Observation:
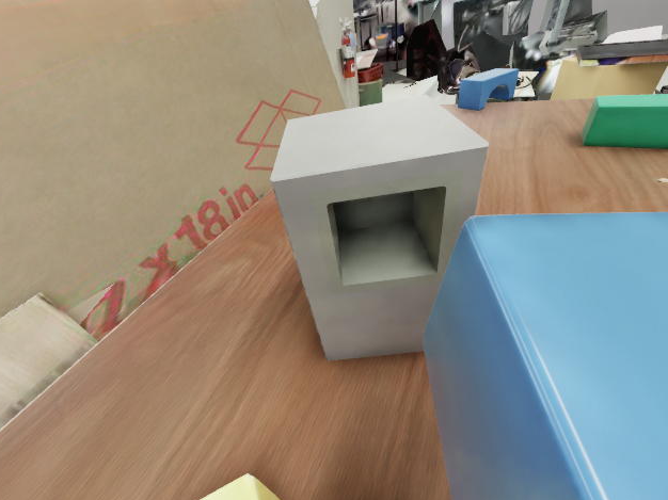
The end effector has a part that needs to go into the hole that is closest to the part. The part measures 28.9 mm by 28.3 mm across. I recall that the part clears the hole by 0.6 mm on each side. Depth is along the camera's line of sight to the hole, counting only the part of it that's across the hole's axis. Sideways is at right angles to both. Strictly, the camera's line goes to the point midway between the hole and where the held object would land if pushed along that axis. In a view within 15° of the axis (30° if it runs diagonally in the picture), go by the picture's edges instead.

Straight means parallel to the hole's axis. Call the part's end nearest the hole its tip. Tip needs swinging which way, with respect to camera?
Away from the camera.
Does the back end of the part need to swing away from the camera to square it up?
No
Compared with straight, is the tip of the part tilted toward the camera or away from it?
The tip is tilted 3° toward the camera.
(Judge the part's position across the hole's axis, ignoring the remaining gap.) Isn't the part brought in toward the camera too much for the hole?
Yes
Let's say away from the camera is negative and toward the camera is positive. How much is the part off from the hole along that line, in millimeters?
+9 mm
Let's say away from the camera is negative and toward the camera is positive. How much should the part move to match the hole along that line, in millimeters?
-9 mm
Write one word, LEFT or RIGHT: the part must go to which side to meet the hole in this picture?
LEFT
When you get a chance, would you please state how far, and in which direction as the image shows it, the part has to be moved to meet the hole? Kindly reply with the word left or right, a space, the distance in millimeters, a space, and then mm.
left 21 mm
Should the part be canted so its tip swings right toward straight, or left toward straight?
Left
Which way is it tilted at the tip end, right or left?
right
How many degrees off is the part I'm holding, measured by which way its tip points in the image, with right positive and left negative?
7°
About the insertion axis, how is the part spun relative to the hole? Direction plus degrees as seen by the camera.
CW 6°
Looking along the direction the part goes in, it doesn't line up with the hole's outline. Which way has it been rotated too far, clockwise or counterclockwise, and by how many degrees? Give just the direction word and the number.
clockwise 6
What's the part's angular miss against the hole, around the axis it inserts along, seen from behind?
6 degrees clockwise
